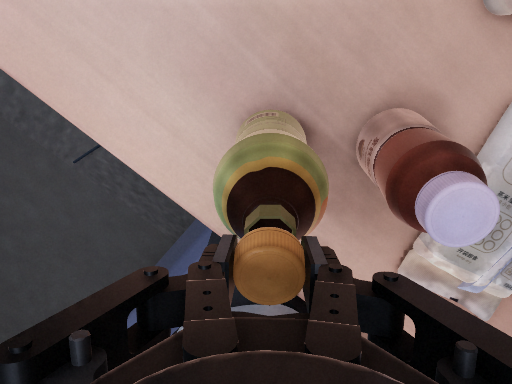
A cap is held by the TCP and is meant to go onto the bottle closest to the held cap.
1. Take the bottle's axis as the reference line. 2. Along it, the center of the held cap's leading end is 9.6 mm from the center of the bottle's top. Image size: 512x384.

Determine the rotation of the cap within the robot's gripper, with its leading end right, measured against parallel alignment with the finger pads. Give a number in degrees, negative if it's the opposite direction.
0
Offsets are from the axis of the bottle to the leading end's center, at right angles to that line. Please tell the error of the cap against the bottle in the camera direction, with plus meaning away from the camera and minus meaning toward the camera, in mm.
+3 mm
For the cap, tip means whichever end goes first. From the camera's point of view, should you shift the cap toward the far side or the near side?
The near side
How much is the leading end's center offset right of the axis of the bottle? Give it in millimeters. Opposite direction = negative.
0
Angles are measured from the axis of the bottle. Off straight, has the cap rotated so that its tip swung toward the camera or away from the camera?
Toward the camera
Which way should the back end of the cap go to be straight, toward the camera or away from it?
Toward the camera, by 3°.
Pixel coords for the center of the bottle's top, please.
(270, 239)
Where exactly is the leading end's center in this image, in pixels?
(269, 255)
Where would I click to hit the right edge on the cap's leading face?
(304, 256)
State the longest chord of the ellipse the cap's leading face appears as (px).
70 px
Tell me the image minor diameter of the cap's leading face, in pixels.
58 px
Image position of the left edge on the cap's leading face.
(234, 255)
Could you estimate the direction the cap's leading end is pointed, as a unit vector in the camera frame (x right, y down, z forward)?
[0.04, -0.43, 0.90]
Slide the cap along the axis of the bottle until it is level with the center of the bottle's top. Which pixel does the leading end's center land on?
(269, 245)
